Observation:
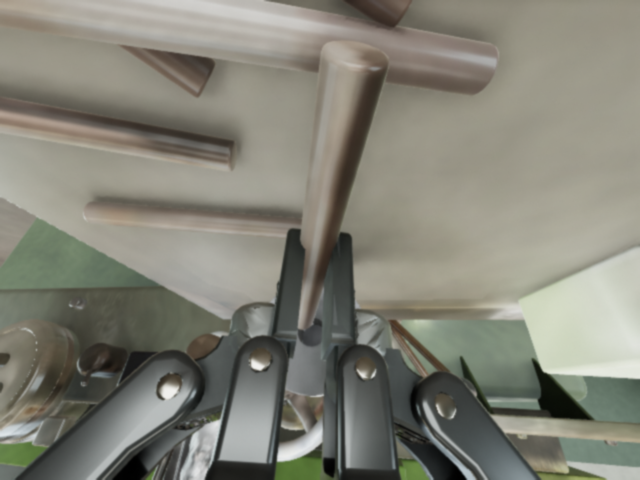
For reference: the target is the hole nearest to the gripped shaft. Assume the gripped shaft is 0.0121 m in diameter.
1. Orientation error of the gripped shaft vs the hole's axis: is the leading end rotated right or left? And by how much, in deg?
left, 12°
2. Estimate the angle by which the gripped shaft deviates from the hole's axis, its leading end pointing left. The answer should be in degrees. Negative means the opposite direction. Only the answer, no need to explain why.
12
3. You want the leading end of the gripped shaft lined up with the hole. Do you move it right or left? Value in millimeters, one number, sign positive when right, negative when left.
4
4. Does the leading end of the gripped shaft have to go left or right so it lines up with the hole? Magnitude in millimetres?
right, 4 mm
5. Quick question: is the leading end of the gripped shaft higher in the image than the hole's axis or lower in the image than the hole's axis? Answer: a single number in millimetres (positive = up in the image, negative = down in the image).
4
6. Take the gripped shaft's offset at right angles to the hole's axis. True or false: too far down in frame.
False
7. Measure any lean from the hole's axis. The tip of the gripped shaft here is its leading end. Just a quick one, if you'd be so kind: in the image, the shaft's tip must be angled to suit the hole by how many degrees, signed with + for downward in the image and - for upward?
-6°
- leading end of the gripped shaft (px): (302, 319)
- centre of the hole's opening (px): (311, 331)
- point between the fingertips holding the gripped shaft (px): (317, 245)
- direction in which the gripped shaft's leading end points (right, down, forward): [-0.13, 0.60, 0.79]
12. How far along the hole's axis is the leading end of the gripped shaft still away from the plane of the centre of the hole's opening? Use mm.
Unclear when looking along the axis: probably 0 to 16 mm. A side view would settle it.
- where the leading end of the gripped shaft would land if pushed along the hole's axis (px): (305, 324)
